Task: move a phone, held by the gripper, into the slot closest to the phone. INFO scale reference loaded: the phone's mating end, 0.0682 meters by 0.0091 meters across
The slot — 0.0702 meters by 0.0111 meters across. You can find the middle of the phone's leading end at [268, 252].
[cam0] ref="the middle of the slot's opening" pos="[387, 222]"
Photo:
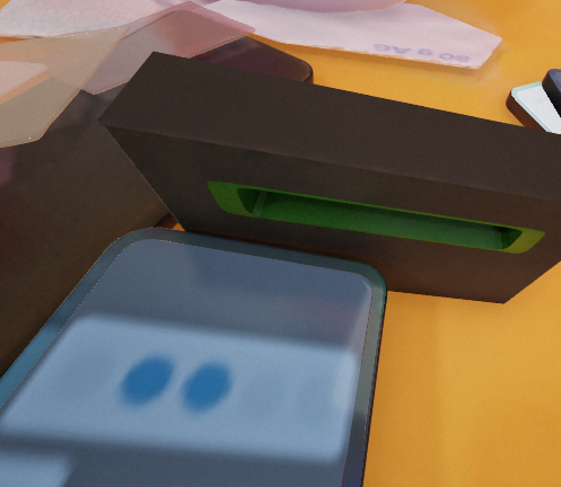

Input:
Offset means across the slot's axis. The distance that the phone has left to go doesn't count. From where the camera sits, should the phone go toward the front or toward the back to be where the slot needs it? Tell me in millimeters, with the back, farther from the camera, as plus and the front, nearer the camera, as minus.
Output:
-20.9 mm

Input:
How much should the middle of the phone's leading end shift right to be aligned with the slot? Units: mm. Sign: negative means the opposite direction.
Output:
28.0

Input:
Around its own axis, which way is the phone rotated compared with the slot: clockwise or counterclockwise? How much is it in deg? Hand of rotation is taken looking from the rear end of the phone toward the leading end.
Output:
Clockwise, 0.8°

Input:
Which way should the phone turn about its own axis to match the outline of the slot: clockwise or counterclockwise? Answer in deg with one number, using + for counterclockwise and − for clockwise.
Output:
0.8

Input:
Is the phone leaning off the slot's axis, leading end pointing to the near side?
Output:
No
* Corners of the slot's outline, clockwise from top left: [234, 186], [525, 230], [506, 250], [246, 214]
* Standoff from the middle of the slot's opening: 4.4 mm
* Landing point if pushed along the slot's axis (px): [273, 238]
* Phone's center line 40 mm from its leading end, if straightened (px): [218, 415]
